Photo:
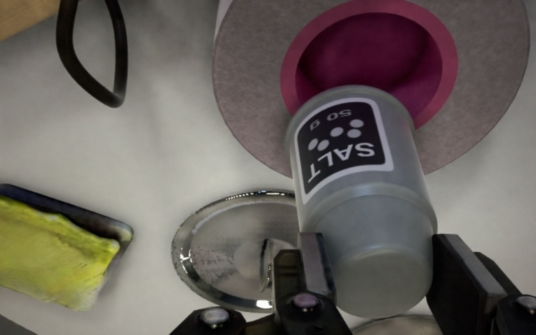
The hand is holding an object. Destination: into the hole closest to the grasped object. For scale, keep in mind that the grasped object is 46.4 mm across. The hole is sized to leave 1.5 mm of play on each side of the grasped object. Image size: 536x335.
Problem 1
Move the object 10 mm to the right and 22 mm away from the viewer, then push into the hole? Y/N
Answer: No. That move goes the wrong way. Tilt the object's rear end 6° away from the viewer, pivoting on its leading end. Shift the object 10 mm to the right and 22 mm toward the viewer. Then slide it straight in.
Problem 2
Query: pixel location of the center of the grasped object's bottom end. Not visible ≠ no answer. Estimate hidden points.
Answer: [348, 139]
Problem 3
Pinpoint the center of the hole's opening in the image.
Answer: [368, 79]
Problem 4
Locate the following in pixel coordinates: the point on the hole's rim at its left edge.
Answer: [296, 94]
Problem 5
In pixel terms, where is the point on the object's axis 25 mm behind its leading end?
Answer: [357, 182]
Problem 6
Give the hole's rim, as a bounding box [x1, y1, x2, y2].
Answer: [295, 12, 442, 135]
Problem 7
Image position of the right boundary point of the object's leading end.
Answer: [412, 125]
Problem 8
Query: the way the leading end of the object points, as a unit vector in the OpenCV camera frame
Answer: [-0.01, -0.59, 0.81]
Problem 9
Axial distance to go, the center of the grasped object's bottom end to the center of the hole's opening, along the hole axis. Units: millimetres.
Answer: 3 mm
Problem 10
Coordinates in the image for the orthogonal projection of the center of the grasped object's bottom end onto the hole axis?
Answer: [369, 84]
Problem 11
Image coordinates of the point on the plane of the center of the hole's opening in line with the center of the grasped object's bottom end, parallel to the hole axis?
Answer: [347, 133]
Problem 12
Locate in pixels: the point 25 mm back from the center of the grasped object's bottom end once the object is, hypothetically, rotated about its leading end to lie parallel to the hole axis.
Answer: [356, 188]
